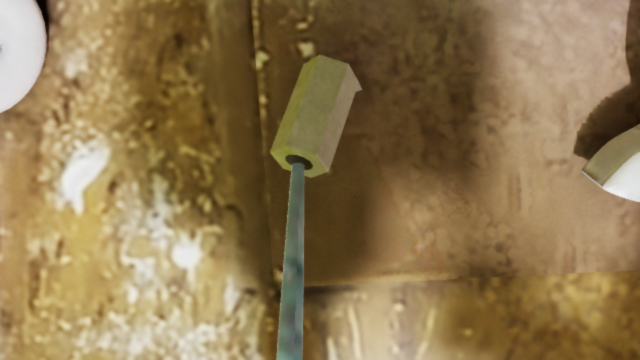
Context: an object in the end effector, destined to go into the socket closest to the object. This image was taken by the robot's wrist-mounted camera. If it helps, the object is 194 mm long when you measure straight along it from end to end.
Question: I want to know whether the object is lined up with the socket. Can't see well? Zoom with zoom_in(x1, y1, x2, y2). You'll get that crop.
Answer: zoom_in(230, 140, 370, 280)
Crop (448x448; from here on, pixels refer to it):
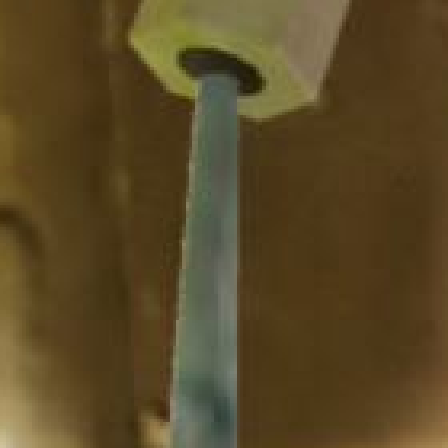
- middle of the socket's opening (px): (220, 71)
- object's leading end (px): (217, 82)
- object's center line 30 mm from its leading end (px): (203, 410)
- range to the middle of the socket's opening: 19.5 cm
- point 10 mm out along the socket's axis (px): (184, 172)
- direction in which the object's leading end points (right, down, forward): [0.02, -0.87, 0.49]
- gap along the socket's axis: 2.1 mm
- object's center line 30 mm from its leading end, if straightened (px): (102, 403)
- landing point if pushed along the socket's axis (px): (225, 62)
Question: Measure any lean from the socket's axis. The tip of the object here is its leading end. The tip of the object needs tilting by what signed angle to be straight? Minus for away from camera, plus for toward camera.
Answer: +6.7°
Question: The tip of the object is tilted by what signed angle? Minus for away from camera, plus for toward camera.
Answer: -6.7°
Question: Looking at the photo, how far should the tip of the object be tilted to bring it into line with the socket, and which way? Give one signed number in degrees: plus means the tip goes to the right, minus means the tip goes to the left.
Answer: 14.9°
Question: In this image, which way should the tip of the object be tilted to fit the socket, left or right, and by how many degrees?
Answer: Right, 14.9 degrees
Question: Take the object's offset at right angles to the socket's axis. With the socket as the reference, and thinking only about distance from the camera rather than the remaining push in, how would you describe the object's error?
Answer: Closer to the camera than the target
